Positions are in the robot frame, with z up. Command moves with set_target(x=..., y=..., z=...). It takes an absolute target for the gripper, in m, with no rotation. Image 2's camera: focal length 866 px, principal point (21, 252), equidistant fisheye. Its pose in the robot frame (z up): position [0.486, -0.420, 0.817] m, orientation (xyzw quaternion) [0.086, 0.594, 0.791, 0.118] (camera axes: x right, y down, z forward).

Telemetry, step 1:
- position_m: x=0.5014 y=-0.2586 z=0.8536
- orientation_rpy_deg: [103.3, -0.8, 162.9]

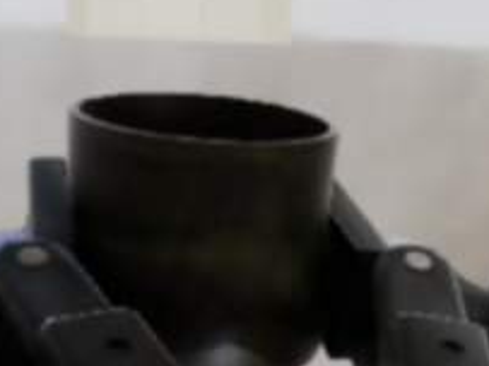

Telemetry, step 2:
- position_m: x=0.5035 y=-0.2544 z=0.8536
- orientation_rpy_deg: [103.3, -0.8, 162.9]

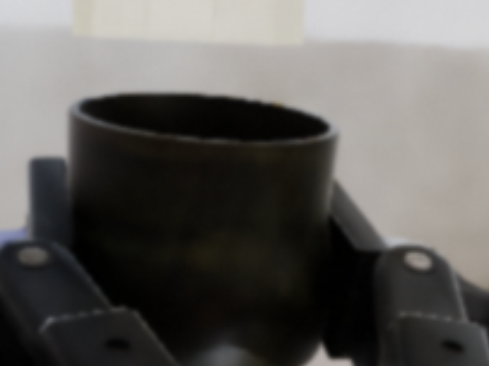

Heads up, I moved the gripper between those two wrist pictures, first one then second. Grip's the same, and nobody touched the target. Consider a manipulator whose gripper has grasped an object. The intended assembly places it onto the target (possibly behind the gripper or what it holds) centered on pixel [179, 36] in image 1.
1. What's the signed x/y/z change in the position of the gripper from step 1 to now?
x=0.0021 y=0.0042 z=0.0000
